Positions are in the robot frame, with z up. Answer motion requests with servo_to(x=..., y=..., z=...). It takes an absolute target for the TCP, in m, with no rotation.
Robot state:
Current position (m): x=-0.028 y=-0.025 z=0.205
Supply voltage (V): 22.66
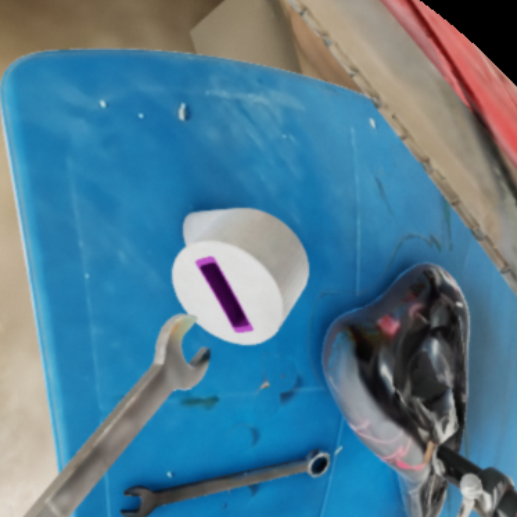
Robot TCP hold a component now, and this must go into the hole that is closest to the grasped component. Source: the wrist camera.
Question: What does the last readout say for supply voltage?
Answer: 22.66 V
